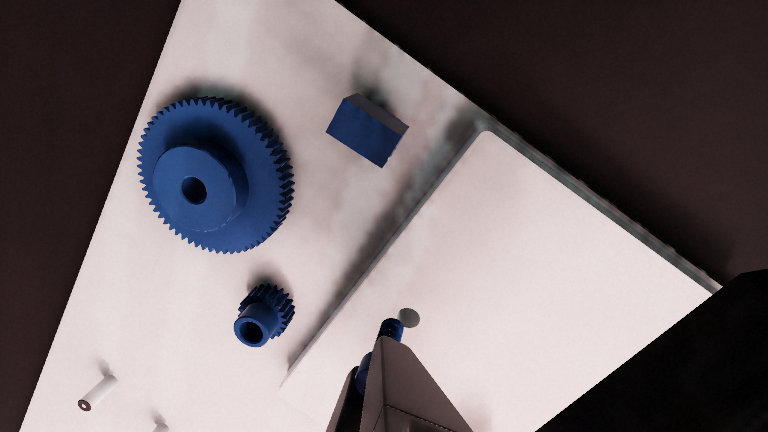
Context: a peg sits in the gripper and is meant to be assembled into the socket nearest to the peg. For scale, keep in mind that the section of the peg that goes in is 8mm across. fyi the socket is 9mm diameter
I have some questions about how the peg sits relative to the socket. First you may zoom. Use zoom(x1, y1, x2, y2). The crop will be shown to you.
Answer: zoom(340, 260, 440, 360)
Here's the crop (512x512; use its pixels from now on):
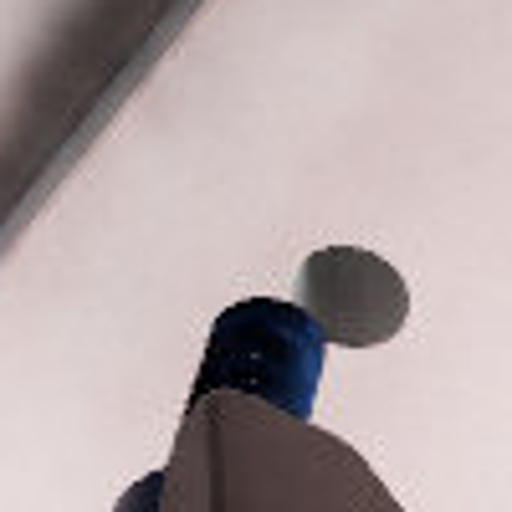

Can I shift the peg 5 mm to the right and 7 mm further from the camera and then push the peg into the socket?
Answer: Yes. It's already straight, so go ahead.
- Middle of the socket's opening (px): (349, 297)
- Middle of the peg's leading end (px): (268, 343)
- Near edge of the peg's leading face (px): (281, 295)
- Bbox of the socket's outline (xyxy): [291, 247, 408, 347]
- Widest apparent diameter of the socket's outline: 119 px
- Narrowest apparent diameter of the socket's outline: 98 px
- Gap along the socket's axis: 17 mm
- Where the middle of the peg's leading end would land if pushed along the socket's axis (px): (308, 209)
